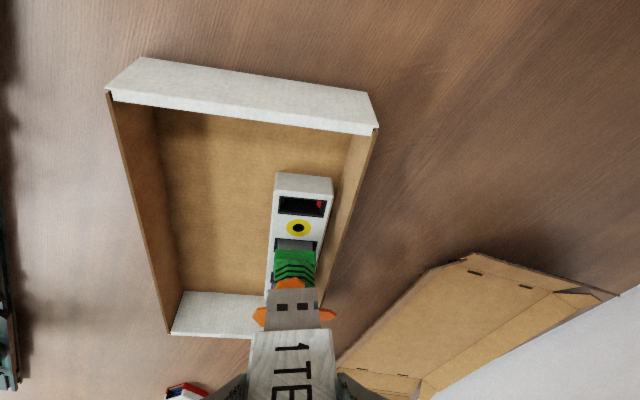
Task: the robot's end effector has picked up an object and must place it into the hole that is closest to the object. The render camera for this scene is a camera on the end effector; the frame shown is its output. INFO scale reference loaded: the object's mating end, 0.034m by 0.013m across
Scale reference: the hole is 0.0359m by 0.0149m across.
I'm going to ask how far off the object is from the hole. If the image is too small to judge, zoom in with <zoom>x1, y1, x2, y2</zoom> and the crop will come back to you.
<zoom>140, 60, 480, 400</zoom>
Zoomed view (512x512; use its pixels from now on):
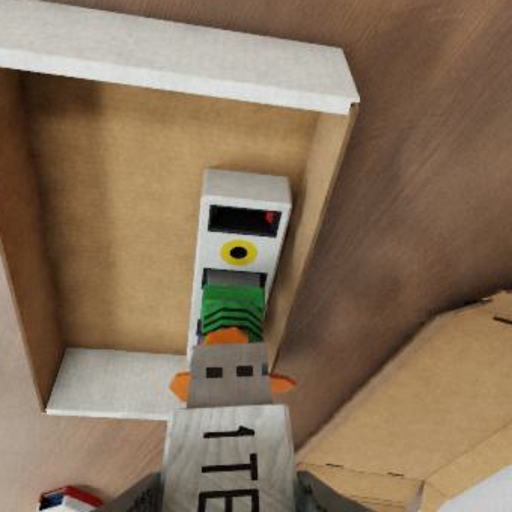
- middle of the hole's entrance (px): (244, 221)
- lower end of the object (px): (229, 352)
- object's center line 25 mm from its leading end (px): (229, 395)
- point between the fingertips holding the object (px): (229, 489)
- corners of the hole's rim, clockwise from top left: (213, 207), (278, 213), (273, 235), (210, 229)
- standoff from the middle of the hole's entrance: 91.3 mm
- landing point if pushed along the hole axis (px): (234, 220)
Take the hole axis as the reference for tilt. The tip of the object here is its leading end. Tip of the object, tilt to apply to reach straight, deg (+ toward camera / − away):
12°
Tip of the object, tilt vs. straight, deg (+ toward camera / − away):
-12°
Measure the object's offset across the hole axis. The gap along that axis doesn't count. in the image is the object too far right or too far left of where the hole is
too far left
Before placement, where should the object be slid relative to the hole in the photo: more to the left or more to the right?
It should be slid more to the right.
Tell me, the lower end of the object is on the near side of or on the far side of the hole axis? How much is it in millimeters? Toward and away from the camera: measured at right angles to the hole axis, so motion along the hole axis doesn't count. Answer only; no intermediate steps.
0.7 mm to the near side
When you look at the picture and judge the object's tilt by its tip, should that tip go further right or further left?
The tip should go further right.
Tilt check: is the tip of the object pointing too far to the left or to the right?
left
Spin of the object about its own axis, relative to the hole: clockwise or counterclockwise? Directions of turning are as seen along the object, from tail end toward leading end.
counterclockwise
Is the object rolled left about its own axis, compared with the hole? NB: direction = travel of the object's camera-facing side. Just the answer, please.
yes
